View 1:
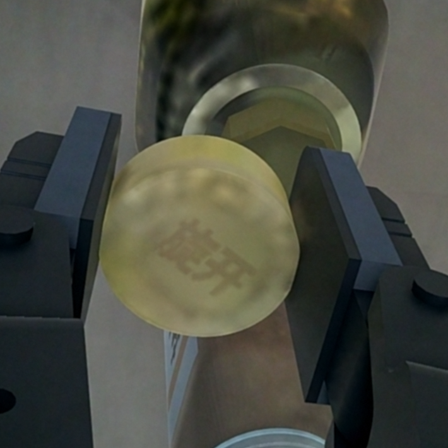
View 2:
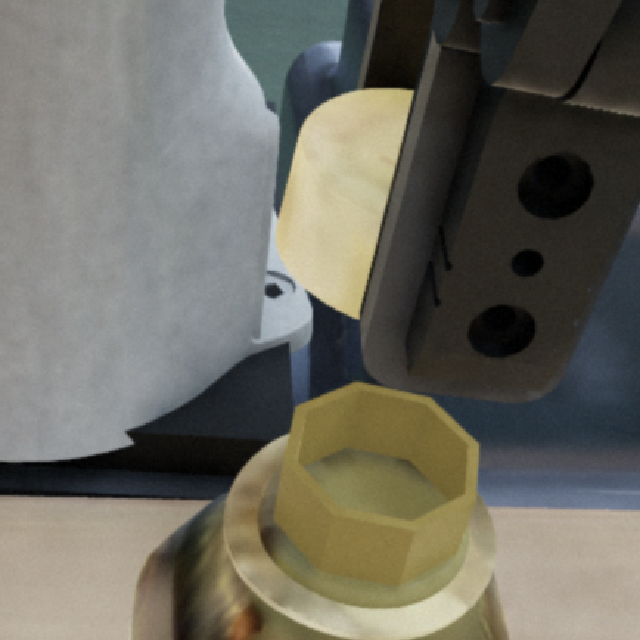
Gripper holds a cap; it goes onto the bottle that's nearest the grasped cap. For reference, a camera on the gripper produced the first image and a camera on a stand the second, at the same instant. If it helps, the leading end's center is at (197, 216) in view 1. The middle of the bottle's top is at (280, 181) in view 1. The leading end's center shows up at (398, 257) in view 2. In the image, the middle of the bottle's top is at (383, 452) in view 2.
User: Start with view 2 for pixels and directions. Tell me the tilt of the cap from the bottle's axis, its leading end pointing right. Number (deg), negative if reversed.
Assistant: -1

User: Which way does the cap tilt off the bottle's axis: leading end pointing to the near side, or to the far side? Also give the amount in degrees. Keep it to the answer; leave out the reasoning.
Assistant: 2 deg to the near side

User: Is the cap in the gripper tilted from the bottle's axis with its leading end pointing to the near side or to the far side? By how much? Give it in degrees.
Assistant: 2 deg to the near side

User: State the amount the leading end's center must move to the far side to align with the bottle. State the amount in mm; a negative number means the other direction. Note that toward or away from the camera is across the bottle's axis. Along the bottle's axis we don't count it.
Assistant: -15.1

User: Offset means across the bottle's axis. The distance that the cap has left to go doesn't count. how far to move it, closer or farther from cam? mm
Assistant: closer, 15.1 mm
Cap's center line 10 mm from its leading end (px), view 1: (196, 247)
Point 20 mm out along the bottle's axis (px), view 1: (292, 237)
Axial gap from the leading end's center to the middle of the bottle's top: 17.0 mm
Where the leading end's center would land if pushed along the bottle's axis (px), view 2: (372, 365)
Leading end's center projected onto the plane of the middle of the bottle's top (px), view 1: (196, 170)

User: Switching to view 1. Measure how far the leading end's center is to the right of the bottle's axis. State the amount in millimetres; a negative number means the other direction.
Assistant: -15.0

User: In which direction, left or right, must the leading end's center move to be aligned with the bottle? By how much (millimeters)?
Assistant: 15.0 mm right
